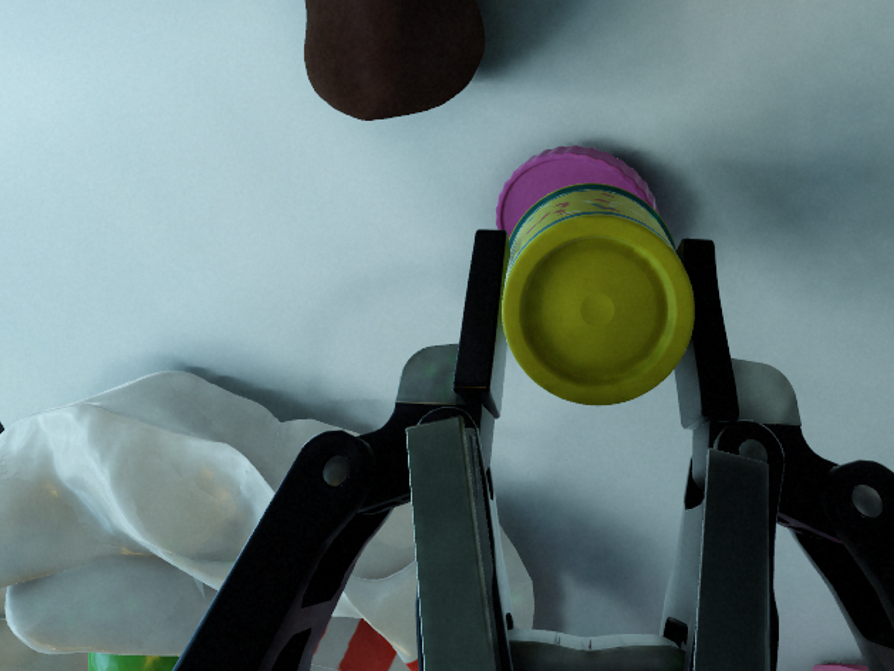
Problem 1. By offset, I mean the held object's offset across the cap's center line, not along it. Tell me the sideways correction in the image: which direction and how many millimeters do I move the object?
Left, 8.8 mm

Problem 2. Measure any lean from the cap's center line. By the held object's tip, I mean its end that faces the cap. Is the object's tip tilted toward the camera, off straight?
No.

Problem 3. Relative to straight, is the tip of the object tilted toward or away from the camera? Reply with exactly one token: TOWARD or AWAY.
AWAY

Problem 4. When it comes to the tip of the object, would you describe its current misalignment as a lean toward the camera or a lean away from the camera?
Away

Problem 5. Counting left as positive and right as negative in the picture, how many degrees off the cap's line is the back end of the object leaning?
-4°

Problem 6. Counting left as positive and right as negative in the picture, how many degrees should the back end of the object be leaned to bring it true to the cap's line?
4°

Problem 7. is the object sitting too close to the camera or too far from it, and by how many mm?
too close to the camera, 5.0 mm

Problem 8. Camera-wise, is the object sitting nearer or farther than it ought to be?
nearer

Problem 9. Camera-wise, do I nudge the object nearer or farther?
farther
